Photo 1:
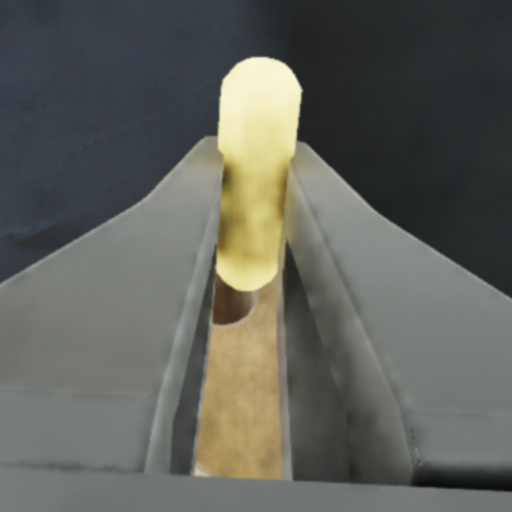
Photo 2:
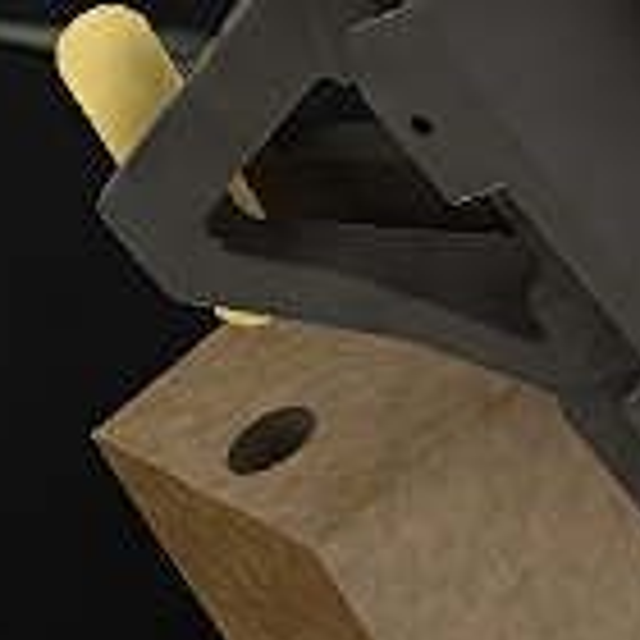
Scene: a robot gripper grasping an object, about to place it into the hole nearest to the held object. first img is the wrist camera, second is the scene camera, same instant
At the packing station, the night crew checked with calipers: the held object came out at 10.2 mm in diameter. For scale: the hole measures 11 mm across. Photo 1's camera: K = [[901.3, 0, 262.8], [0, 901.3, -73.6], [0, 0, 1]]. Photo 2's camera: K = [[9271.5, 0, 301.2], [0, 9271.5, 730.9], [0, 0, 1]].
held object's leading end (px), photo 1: (245, 273)
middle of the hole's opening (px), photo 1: (221, 294)
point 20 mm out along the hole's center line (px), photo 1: (225, 211)
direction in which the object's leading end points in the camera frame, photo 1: [-0.07, 0.85, 0.52]
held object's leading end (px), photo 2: (268, 309)
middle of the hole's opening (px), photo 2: (271, 440)
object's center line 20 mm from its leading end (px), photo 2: (177, 164)
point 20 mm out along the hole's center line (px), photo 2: (180, 299)
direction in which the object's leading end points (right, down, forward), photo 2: [0.48, 0.73, 0.49]
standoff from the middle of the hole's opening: 14.6 mm
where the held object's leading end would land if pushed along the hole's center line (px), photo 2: (334, 412)
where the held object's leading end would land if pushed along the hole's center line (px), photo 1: (241, 333)
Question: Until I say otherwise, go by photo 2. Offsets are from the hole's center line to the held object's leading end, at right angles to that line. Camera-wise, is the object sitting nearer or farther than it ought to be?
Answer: nearer
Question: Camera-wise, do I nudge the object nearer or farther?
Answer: farther
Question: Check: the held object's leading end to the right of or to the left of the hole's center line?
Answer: right
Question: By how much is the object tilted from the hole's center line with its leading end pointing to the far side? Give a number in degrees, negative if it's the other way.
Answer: -1
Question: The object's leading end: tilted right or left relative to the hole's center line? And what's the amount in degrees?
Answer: 0 deg
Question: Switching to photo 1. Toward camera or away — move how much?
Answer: 6.8 mm away from the camera.
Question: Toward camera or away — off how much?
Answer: 6.8 mm toward the camera.
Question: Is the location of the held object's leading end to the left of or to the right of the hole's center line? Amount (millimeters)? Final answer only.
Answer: 3.6 mm right
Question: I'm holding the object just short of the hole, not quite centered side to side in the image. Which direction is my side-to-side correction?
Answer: Leftward.
